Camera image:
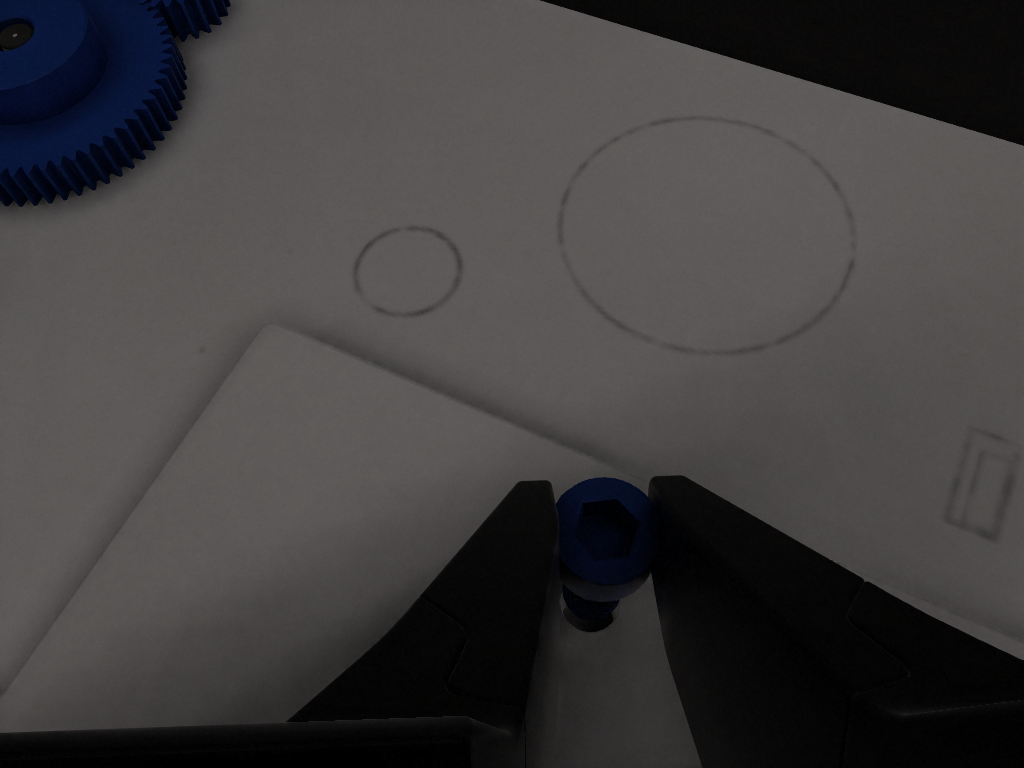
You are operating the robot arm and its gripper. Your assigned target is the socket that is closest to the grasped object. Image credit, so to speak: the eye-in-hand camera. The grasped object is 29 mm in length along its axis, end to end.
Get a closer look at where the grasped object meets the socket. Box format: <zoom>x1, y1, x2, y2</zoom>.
<zoom>510, 510, 700, 700</zoom>
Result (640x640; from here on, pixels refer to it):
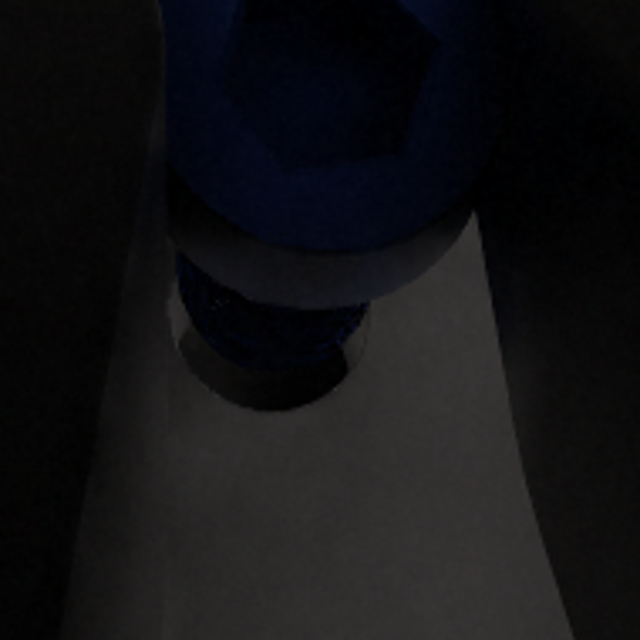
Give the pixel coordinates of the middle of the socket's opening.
x=269, y=311
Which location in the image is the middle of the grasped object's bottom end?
x=273, y=273
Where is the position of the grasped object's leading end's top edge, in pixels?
x=269, y=175
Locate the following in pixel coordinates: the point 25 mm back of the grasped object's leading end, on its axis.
x=316, y=93
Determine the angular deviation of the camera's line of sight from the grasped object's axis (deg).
15°
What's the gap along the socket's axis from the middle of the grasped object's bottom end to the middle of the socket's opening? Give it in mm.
Hard to tell when looking along the axis: about 3 to 19 mm. A look from the side would settle it.
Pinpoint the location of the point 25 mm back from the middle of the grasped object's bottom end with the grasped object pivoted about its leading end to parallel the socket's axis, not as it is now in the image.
x=296, y=85
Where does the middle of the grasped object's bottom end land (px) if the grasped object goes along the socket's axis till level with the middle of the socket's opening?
x=264, y=344
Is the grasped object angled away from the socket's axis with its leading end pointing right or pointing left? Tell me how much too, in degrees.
Left, 2°
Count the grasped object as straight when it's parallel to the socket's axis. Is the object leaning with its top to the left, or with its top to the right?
Top to the right
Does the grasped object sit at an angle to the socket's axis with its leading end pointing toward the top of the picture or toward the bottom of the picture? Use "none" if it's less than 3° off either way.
none
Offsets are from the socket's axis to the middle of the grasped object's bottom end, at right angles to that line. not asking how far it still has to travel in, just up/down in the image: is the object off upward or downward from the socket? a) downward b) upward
a
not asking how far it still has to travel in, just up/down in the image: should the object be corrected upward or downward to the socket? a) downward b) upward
b
